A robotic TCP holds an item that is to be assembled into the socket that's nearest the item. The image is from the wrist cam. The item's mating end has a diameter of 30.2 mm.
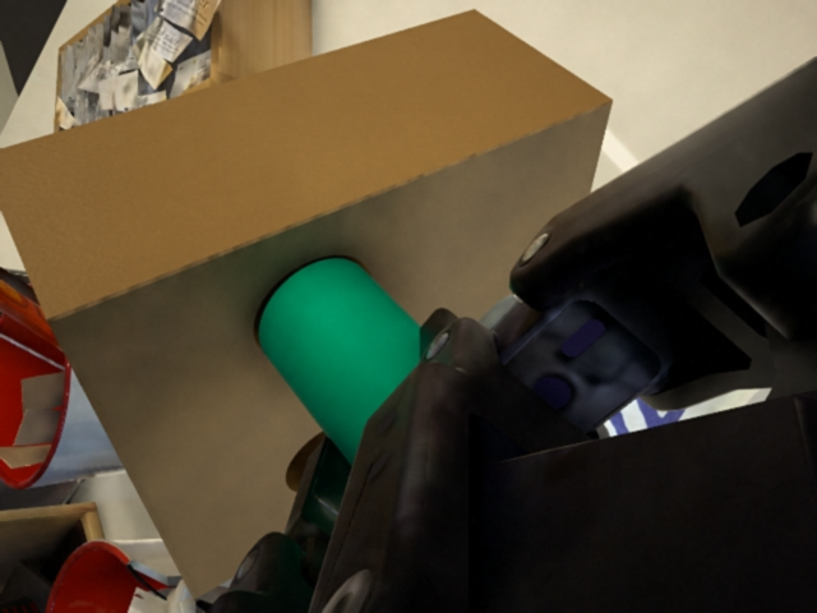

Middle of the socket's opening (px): (315, 309)
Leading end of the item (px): (315, 312)
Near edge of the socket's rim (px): (287, 273)
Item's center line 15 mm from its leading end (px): (350, 351)
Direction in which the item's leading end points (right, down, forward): [-0.59, -0.56, 0.58]
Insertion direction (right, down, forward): [-0.54, -0.62, 0.57]
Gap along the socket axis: 2.4 mm
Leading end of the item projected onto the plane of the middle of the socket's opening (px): (310, 306)

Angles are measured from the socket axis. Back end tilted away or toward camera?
toward

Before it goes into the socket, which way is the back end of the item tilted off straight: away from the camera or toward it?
The back end is tilted 2° toward the camera.

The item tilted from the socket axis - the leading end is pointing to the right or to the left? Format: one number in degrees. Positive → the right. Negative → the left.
-4

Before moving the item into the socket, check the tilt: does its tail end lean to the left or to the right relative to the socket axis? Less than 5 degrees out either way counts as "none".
none

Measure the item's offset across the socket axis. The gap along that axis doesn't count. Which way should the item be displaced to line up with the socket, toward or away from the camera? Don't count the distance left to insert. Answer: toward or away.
away

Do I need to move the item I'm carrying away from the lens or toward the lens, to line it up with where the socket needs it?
I need to move it away from the lens.
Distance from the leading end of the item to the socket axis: 2.2 mm
